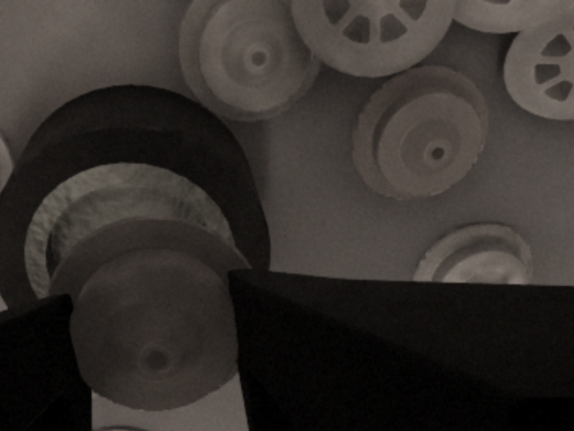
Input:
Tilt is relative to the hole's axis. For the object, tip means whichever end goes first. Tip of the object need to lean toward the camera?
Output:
Yes
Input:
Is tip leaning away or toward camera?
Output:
away
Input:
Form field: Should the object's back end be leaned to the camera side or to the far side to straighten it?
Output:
The back end should be leaned 5° to the far side.
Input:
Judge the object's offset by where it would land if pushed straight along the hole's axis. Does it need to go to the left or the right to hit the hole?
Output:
left
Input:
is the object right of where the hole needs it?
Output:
yes
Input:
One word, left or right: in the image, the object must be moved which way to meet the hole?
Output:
left
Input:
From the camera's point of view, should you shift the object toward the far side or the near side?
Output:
The far side
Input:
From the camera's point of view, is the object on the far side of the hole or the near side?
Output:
The near side
